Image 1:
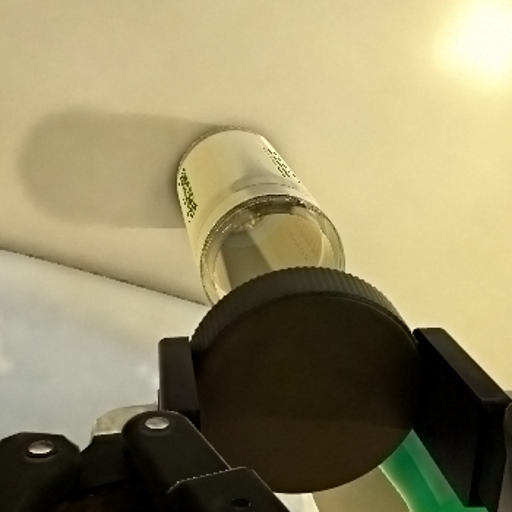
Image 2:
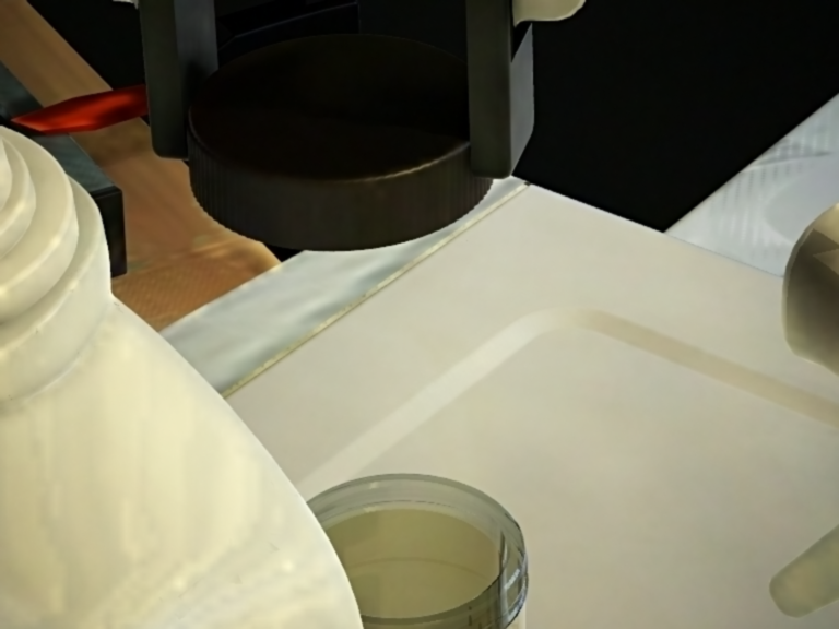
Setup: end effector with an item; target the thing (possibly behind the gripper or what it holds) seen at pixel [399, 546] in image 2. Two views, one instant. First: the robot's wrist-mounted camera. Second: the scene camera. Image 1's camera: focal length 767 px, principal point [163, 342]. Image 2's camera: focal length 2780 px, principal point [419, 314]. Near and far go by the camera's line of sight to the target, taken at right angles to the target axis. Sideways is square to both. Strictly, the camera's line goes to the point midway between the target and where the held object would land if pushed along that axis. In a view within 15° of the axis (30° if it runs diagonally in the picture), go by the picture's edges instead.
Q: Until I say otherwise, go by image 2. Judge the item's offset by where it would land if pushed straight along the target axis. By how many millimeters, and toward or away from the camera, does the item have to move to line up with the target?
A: 9.0 mm toward the camera.
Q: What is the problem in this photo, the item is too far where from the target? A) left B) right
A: A
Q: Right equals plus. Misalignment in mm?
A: -7.6 mm
